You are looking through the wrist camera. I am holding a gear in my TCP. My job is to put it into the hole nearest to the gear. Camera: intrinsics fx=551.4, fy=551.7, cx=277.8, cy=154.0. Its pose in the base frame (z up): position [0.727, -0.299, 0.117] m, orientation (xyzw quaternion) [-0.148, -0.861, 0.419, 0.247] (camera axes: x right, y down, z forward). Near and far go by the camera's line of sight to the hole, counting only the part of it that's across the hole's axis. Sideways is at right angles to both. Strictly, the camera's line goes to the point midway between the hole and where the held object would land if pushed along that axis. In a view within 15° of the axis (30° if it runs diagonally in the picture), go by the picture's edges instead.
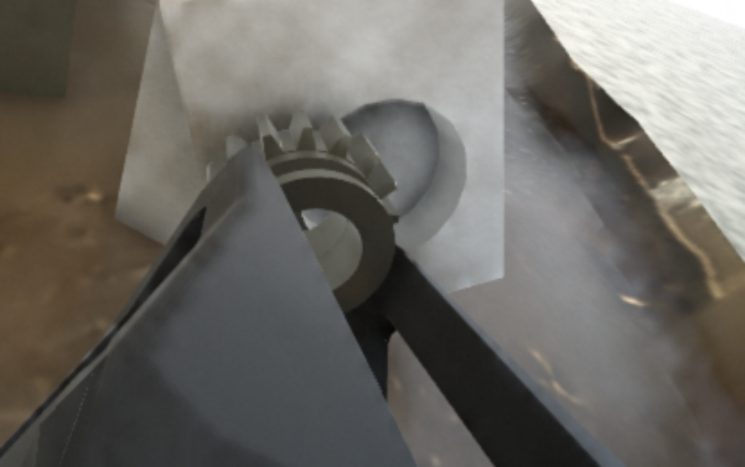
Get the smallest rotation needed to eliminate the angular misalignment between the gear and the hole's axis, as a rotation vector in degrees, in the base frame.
[3, -2, 4]
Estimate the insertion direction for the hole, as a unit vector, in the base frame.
[-0.35, -0.90, -0.26]
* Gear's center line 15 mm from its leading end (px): [305, 233]
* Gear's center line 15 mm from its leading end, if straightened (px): [312, 230]
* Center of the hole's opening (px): [385, 184]
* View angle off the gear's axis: 29°
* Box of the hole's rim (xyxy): [299, 99, 466, 260]
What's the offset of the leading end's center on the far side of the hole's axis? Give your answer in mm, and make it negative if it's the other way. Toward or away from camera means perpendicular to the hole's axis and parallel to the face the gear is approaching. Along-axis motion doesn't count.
-12.6
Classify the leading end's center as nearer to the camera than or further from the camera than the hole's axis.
Nearer
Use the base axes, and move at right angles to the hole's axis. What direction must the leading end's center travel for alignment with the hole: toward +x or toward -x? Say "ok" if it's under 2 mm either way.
-x
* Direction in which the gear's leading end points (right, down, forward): [-0.12, -0.39, 0.91]
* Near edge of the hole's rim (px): [339, 118]
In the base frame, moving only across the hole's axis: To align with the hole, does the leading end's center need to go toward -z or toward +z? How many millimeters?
+z, 5.1 mm
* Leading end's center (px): [294, 196]
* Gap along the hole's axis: 2.3 mm
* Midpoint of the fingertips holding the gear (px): [305, 218]
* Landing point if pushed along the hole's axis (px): [291, 191]
